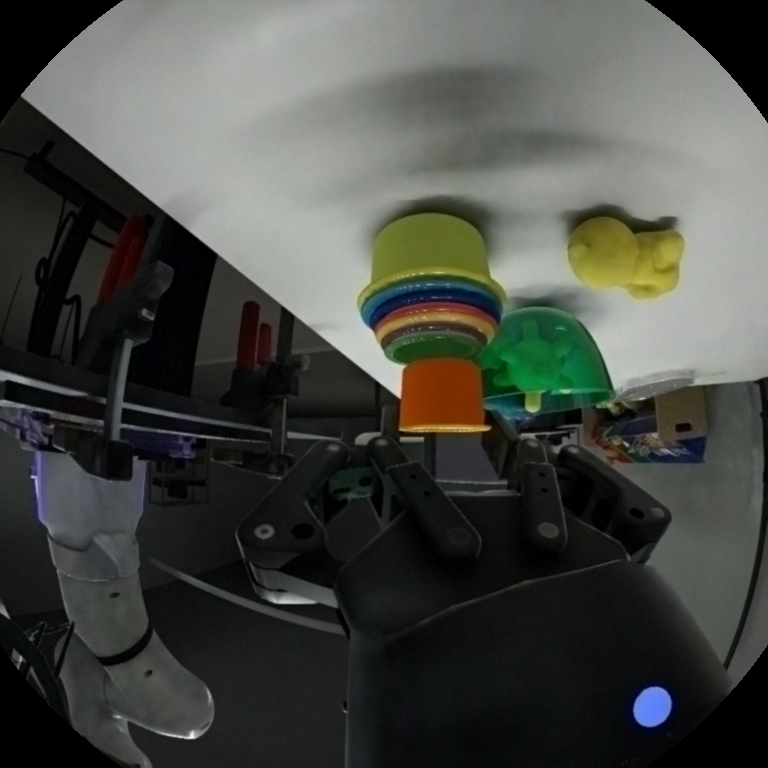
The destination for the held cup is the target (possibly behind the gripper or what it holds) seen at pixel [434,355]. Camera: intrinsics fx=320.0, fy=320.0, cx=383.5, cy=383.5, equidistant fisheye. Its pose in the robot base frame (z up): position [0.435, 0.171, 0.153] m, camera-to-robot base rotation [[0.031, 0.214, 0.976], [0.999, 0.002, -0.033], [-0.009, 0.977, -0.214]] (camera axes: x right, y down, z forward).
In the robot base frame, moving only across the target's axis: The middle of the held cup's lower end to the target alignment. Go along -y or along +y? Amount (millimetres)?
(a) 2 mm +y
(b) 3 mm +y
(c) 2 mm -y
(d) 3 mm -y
d

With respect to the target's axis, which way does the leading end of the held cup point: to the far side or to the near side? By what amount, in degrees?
2 degrees to the near side

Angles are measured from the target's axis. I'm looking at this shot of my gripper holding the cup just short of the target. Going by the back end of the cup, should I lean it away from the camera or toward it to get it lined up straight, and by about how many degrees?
Toward the camera, 2°

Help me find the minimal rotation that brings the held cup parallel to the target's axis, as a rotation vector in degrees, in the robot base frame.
[-1, -2, 0]

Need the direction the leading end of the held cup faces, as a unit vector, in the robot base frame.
[-0.04, 0.01, -1.00]

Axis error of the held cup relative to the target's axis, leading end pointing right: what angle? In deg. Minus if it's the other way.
1

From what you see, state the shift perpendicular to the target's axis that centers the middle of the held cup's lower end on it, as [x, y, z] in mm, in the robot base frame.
[2.5, -3.4, 0.0]

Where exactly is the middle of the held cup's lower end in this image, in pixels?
(441, 366)

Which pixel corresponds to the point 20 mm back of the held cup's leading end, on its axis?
(441, 404)

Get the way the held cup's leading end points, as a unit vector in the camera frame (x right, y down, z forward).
[0.02, -0.98, 0.18]

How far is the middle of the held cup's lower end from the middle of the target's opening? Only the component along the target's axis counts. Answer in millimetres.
7 mm

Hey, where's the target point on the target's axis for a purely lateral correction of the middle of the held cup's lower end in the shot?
(434, 368)

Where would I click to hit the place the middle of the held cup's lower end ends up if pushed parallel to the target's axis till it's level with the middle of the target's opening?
(441, 354)
